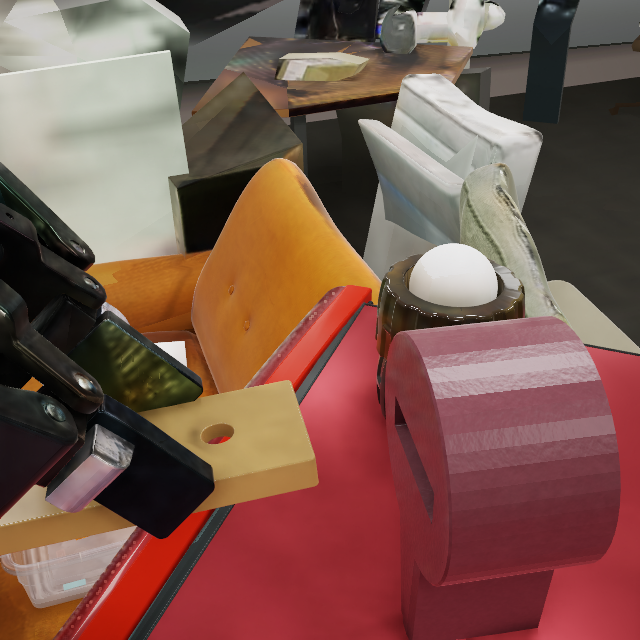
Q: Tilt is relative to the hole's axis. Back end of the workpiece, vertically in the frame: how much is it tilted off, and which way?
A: 5°, down
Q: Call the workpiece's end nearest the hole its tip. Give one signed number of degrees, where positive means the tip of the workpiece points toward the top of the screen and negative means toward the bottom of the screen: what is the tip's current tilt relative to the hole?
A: 5
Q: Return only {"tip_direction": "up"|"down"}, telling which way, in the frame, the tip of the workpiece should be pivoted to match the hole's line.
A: {"tip_direction": "down"}
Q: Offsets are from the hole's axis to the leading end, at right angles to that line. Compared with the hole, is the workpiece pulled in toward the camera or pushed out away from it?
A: Pushed out
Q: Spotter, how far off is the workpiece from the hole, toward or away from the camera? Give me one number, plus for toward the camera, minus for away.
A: -11 mm
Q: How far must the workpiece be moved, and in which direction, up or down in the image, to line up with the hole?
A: 11 mm down
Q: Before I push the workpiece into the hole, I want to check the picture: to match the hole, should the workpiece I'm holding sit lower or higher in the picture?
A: lower
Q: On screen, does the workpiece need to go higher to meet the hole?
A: No
